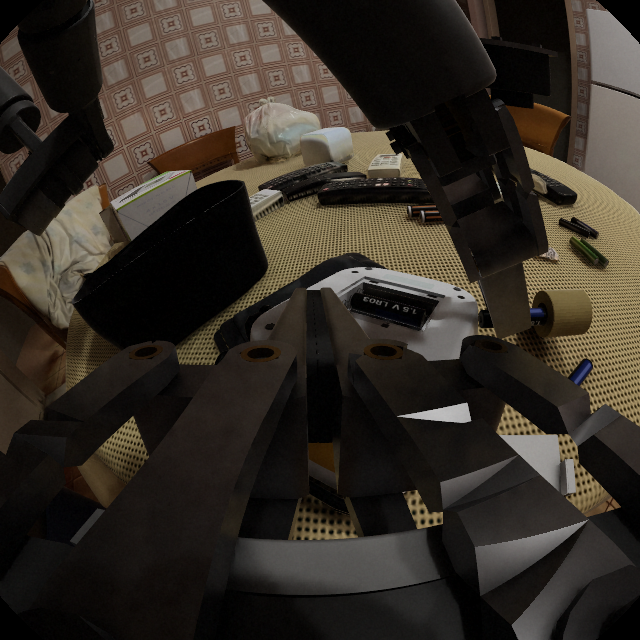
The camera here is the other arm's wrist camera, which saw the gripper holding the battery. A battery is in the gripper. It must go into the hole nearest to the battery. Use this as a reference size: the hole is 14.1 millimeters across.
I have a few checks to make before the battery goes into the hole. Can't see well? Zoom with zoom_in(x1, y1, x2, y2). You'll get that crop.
zoom_in(500, 260, 600, 360)
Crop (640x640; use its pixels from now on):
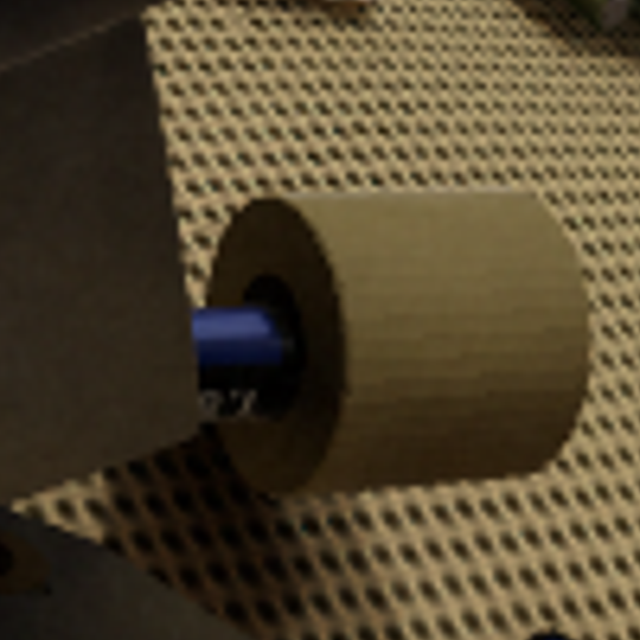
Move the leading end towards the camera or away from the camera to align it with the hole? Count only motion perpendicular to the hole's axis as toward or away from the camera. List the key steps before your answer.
Leading end at (273, 361), hole at (269, 346)
Gap along the axis ≈ 2.1 mm
Pushed straight in, it lands at (291, 360)
Its miss has a component of 21.1 px towards the camera
Scale that way ≈ 4.97 px/mm
Offset = 21.1 / 4.97 = 4.2 mm
=> Away
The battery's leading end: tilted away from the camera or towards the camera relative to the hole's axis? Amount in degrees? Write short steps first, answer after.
If it were straight, the battery would be seen about 59° from end-on
It's seen about 58° from end-on
Its tail end leans 59 - 58 = 1° towards the camera, so its leading end points away from the camera
=> Away, 1°
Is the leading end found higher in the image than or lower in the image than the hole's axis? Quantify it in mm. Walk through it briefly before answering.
Leading end at (273, 361), hole at (269, 346)
Gap along the axis ≈ 2.1 mm
Pushed straight in, it lands at (291, 360)
Its miss has a component of 15.5 px down in the image
Scale that way ≈ 10.52 px/mm
Offset = 15.5 / 10.52 = 1.5 mm
=> Lower, 1.5 mm
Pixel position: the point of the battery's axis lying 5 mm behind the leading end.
(232, 363)
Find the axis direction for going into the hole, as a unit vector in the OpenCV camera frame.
[0.98, -0.05, -0.22]
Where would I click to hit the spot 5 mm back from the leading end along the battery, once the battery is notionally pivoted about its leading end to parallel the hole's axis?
(232, 364)
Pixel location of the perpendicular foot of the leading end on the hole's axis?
(252, 347)
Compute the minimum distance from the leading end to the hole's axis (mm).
4.5 mm
